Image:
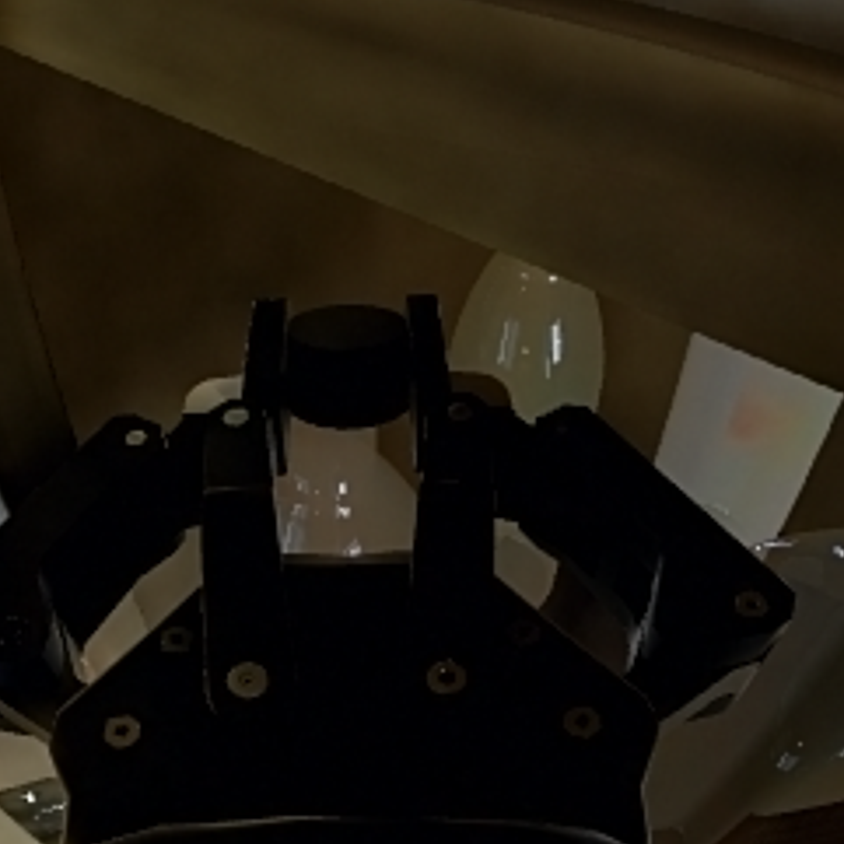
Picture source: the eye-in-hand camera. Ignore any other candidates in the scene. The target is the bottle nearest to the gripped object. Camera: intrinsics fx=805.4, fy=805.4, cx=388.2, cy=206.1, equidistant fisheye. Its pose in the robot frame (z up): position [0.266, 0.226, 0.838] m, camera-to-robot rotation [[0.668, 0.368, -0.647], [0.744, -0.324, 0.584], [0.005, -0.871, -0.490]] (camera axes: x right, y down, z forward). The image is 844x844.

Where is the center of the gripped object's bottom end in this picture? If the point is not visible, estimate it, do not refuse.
[349, 399]

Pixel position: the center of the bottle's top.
[323, 416]

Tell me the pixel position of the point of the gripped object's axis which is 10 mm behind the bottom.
[347, 361]

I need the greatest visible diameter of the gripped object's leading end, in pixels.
127

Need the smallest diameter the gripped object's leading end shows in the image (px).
57

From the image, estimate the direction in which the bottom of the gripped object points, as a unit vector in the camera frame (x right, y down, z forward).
[0.02, 0.97, 0.23]

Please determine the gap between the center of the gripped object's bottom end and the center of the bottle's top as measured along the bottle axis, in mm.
5.0

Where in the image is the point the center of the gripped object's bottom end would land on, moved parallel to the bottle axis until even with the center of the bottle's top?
[349, 415]

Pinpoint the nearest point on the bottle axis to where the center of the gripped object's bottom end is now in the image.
[322, 401]

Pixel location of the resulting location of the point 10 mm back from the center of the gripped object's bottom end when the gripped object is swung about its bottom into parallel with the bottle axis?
[348, 367]

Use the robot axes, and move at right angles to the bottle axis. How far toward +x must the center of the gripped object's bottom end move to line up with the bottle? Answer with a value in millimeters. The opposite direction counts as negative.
-3.7

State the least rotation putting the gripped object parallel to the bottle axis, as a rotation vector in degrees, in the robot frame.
[10, 13, 0]

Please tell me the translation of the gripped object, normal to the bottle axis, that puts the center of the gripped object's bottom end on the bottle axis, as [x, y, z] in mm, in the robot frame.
[-3.7, -5.1, 0.0]

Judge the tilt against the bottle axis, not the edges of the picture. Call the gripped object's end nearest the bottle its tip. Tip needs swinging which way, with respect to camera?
Away from the camera.

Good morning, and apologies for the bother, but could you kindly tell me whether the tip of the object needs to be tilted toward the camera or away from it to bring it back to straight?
Away

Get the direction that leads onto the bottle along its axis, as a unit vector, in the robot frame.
[0.00, 0.00, -1.00]
